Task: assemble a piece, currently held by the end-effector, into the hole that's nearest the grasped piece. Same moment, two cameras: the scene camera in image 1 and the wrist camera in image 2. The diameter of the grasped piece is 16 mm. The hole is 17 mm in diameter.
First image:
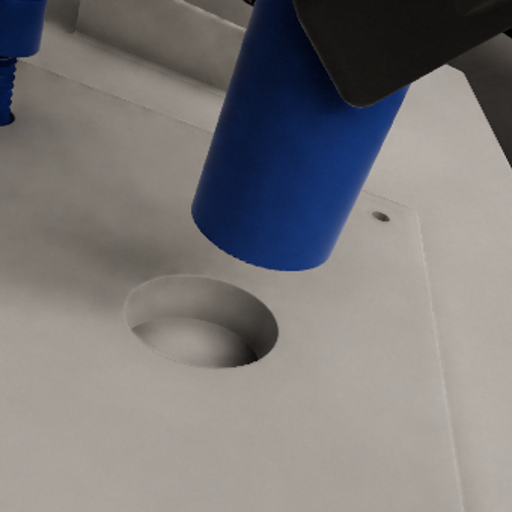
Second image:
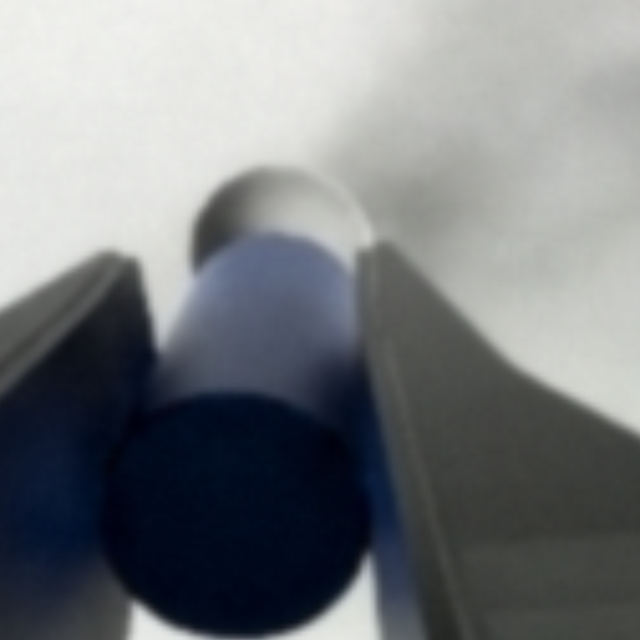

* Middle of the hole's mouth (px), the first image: x=206, y=317
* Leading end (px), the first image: x=264, y=229
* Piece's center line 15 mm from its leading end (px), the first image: x=308, y=118
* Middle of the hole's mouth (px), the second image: x=281, y=253
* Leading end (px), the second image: x=275, y=320
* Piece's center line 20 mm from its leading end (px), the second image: x=262, y=384
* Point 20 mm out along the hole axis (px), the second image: x=284, y=305
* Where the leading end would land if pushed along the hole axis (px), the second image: x=274, y=282
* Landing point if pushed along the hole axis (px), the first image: x=232, y=318

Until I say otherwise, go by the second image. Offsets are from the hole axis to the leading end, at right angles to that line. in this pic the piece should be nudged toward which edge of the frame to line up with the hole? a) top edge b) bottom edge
a

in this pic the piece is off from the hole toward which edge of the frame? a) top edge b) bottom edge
b

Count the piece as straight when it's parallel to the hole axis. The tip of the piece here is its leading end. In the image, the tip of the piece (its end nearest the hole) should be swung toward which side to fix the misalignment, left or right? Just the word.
left

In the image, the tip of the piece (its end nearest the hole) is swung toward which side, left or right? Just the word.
right

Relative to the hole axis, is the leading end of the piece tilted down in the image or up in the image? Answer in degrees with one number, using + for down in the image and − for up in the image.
1

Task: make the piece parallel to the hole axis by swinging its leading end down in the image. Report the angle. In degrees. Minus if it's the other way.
-1

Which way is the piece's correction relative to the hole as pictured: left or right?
Right

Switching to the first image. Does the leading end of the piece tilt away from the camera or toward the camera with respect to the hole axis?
Away

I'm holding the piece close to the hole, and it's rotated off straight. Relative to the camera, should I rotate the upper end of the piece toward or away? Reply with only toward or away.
away
